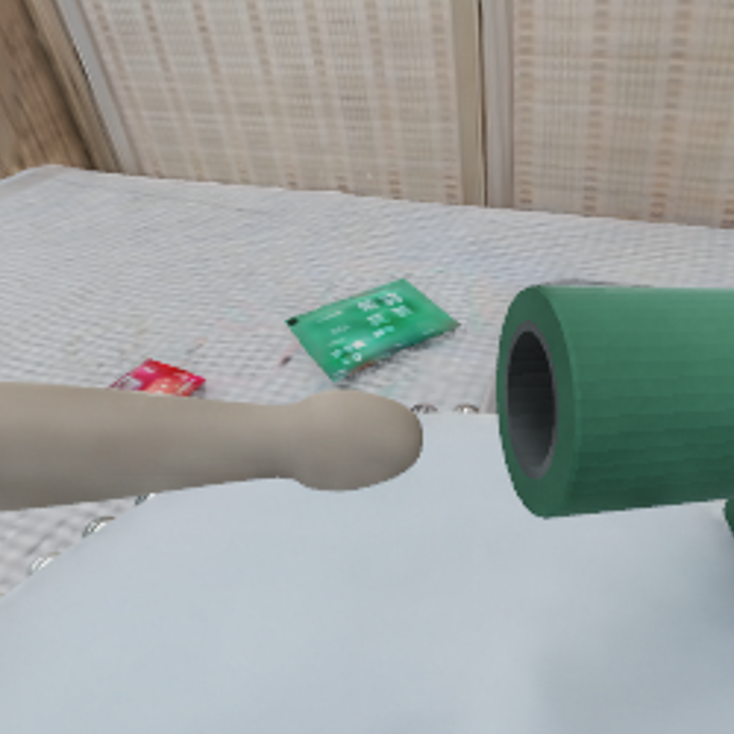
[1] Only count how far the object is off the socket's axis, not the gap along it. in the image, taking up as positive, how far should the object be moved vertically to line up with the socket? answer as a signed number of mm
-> +4.5 mm
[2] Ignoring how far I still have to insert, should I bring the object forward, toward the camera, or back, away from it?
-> I should bring it forward.
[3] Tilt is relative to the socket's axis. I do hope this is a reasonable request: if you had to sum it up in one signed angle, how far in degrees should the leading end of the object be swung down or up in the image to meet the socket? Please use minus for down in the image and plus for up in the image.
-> +2°
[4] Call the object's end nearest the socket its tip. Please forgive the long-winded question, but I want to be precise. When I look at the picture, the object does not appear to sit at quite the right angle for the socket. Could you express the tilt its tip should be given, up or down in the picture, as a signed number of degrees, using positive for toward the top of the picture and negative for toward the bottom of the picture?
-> +2°
